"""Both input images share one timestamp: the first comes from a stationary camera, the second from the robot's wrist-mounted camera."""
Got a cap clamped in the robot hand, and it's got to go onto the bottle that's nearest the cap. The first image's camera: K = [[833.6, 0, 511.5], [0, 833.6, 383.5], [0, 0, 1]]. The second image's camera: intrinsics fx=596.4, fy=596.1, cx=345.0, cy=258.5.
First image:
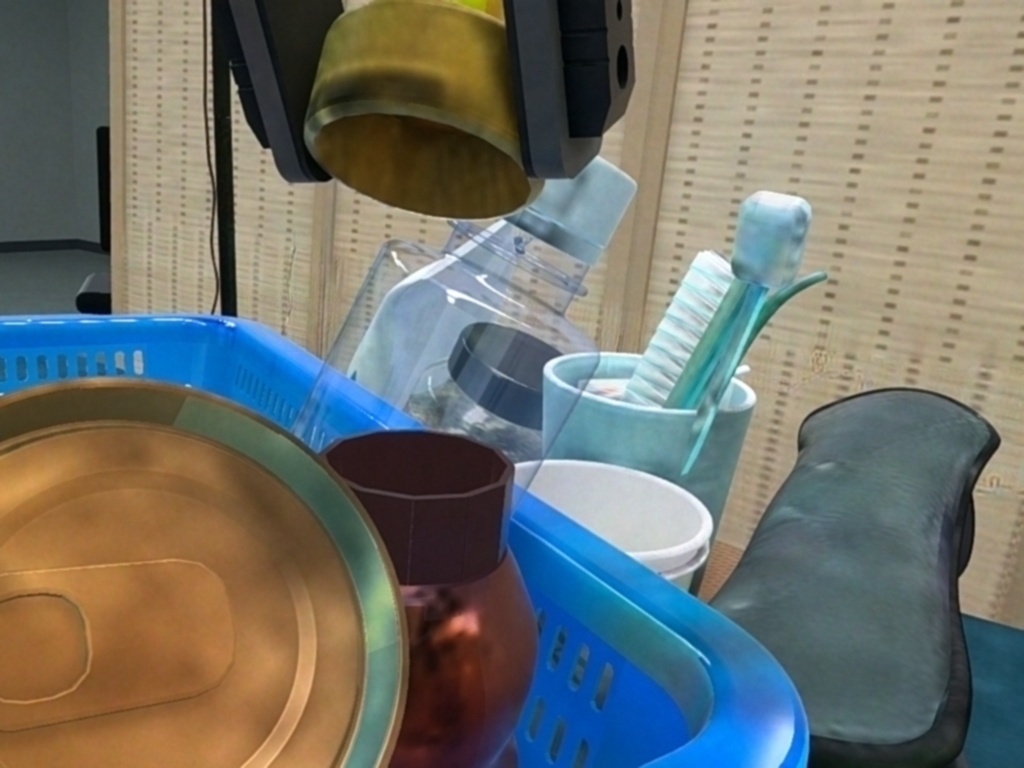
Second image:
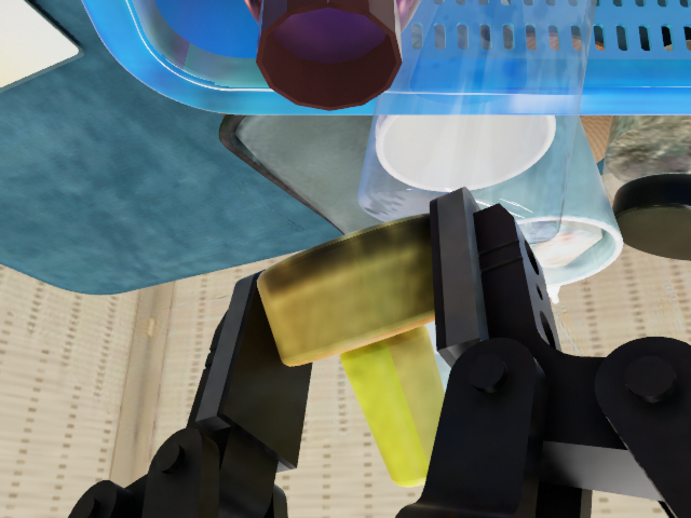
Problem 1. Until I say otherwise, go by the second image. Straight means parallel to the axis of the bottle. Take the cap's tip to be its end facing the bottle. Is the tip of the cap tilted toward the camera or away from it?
toward
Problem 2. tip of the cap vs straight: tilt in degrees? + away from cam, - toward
-20°
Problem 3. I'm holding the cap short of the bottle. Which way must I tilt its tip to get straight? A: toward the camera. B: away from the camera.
B
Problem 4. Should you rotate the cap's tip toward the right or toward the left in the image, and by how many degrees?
Toward the right, 18°
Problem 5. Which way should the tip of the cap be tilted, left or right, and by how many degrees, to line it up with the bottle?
Right, 18 degrees
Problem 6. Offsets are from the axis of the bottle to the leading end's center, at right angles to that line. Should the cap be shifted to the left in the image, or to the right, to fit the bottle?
It should be shifted to the left.
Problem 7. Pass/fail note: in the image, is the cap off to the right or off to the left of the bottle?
Off to the right
